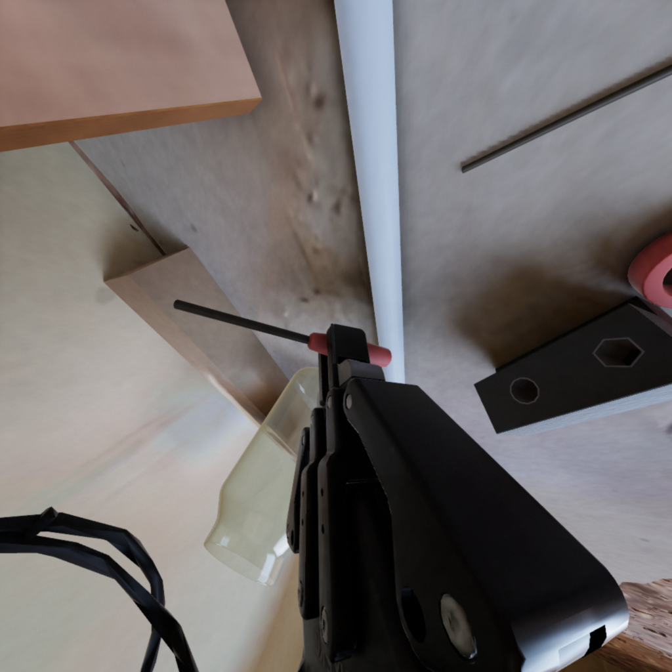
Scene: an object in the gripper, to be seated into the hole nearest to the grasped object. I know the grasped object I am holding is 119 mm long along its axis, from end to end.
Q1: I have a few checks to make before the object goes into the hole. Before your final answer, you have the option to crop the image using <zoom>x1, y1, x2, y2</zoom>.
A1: <zoom>350, 220, 610, 480</zoom>
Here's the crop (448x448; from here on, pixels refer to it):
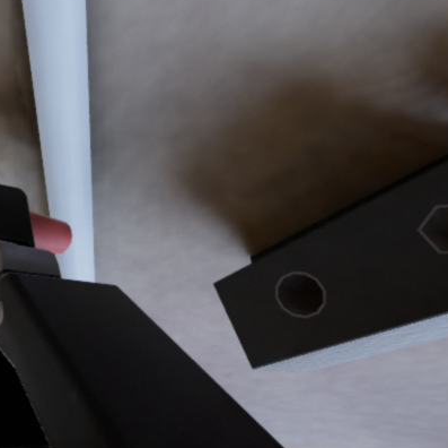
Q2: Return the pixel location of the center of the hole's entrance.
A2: x=299, y=294
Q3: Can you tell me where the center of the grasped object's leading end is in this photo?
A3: x=66, y=239
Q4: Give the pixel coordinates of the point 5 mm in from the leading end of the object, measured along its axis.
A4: x=54, y=236
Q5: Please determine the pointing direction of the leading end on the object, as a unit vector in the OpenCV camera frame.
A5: [0.93, 0.25, 0.26]
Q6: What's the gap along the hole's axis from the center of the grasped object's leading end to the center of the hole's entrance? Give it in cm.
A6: 11.5 cm
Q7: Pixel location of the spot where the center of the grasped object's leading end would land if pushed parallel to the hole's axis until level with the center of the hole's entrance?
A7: x=287, y=280
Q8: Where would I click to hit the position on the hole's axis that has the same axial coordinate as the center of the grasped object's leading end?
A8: x=72, y=254
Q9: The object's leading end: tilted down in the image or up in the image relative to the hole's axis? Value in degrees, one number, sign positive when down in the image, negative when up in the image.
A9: 3
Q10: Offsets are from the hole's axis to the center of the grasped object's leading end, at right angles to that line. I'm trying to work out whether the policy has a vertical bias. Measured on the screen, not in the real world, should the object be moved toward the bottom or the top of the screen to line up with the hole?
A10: Bottom
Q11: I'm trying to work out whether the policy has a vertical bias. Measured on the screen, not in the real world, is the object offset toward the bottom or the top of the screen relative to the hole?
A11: Top
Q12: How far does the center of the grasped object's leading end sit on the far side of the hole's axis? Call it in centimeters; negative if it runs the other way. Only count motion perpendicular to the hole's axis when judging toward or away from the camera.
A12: 0.5
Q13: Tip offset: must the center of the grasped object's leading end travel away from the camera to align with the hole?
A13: No
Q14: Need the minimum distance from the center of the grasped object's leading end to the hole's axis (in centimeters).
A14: 0.7
